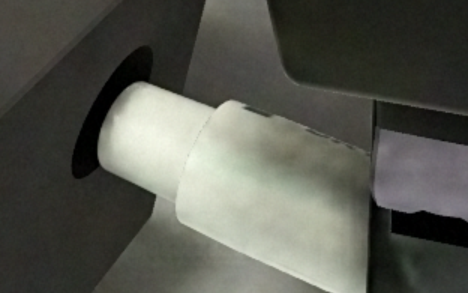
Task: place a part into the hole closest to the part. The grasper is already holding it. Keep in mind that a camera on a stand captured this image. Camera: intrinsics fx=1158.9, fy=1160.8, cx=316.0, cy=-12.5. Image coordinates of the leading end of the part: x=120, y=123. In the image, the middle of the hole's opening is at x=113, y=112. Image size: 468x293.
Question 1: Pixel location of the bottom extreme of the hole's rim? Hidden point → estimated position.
x=76, y=178
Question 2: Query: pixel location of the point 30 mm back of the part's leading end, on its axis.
x=314, y=205
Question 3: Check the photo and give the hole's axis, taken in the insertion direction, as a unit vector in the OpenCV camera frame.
[-0.88, -0.43, 0.18]
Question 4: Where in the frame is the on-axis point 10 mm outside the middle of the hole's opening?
x=175, y=145
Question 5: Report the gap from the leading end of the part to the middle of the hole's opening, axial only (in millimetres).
1.3 mm
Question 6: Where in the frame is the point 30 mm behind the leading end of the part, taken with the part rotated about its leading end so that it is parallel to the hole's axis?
x=310, y=224
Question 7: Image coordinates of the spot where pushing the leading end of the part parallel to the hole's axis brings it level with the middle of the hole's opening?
x=112, y=119
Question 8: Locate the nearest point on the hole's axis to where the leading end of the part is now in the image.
x=121, y=116
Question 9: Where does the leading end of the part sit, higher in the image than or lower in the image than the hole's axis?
lower
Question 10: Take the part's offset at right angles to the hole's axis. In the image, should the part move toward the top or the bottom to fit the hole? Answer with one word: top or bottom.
top
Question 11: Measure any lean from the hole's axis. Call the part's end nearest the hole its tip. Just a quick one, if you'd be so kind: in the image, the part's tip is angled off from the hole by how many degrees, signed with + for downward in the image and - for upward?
+5°
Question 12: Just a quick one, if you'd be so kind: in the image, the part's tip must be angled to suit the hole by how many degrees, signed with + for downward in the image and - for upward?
-5°
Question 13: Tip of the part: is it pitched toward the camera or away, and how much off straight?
Away, 7°
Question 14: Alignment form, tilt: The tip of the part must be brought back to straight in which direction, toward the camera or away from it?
The tip must be brought back 7° toward the camera.
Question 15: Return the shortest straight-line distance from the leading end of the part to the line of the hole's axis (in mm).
1.5 mm
